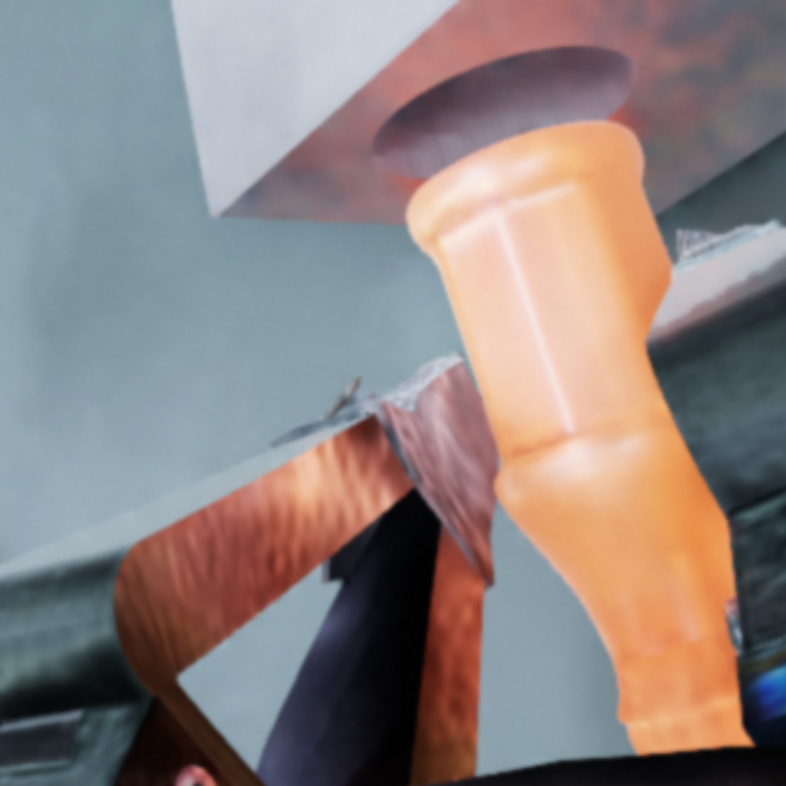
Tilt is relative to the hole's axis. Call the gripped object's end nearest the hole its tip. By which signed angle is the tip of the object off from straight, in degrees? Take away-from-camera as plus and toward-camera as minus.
-4°
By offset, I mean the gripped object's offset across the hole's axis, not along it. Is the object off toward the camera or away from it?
away
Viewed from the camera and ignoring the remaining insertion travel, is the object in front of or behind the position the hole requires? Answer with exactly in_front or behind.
behind
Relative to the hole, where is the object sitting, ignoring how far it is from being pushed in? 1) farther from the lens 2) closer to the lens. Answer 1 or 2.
1
